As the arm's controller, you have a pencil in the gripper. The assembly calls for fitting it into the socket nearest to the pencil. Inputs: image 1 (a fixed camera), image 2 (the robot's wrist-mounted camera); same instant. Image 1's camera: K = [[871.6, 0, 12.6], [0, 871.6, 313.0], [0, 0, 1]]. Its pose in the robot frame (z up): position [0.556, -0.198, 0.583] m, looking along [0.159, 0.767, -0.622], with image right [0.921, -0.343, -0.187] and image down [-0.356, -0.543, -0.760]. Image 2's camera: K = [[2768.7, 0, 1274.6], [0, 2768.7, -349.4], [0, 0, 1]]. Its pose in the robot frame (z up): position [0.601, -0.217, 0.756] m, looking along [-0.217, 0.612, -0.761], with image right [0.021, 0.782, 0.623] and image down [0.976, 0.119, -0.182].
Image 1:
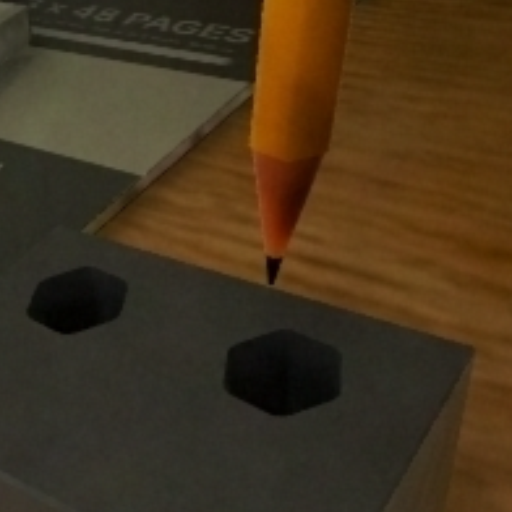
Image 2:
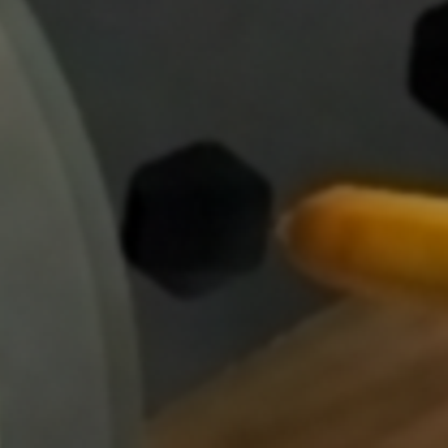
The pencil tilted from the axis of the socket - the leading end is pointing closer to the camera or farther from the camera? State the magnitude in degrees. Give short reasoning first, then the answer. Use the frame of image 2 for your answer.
If it were straight, the pencil would be seen about 19° from end-on
It's seen about 15° from end-on
Its rear end leans 19 - 15 = 4° closer to the camera, so its leading end points farther from the camera
So: farther, 4°
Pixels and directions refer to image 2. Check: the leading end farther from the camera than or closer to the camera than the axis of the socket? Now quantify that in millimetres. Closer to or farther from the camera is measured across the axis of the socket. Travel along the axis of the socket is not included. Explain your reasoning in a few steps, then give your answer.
Image 2: leading end at [274, 224], socket at [198, 219]
Image 1: leading end at [271, 284], socket at [282, 370]
Let g be the gap along the axis, d the offset away from image 2's camera, and s the offset downward in image 2
s ≈ 0.9 mm
In image 2 it looks 5.8 mm out along the axis: 0.3 g + 0.95 d - 0.01 s = 5.8
In image 1 it looks 8.8 mm out along the axis: 0.72 g + 0.55 d + 0.43 s = 8.8
Solving: g = 9.2 mm, d = 3.2 mm
So: farther, 3.2 mm
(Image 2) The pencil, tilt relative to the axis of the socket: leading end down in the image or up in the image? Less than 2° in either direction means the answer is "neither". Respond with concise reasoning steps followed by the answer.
Leading end at [274, 224]
30 mm back along its center line: [387, 243]
If it were straight, that would be at [416, 214]
The difference has a component of 27.1 px down in the image
At about 13.93 px/mm, that's 27.1 / 13.93 = 1.9 mm
Its rear end leans asin(1.9 / 30) = 4° that way, so its leading end points up in the image
So: up
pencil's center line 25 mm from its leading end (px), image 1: [299, 54]
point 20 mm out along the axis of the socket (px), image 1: [283, 214]
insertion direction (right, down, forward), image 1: [0.19, 0.76, 0.62]
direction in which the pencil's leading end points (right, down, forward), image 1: [0.10, 0.75, 0.66]
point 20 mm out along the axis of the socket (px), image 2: [281, 212]
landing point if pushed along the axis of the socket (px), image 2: [235, 227]
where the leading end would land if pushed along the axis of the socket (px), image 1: [271, 351]
